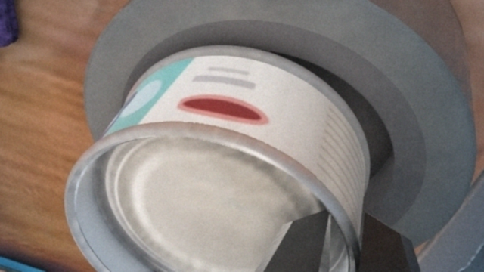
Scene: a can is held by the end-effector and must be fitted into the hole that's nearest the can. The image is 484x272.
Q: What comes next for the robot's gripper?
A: Swing the can's tail end 4 degrees to the far side, pivoting on its leading end. Move the can 5.8 mm right and 1.5 mm to the far side. Then guide it straight in.
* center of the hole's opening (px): (264, 156)
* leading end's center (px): (241, 155)
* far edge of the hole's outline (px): (238, 226)
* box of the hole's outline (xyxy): [146, 49, 394, 236]
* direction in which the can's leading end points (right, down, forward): [0.24, -0.61, 0.76]
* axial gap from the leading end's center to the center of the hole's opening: 3.8 mm
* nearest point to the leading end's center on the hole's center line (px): (261, 166)
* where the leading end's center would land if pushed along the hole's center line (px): (245, 145)
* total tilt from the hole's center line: 4 degrees
